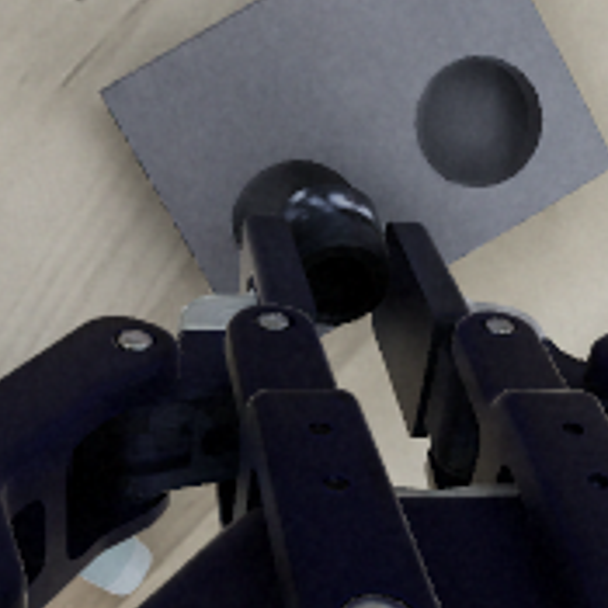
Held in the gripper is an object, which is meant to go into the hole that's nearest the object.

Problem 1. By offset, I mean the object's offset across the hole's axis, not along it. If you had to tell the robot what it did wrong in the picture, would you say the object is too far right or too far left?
I'd say it's too far right.
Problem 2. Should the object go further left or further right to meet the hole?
left
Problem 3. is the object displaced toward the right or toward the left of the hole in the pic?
toward the right
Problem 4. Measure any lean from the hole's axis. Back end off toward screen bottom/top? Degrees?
Toward screen bottom, 27°
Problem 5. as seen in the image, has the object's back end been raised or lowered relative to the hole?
it's been lowered.
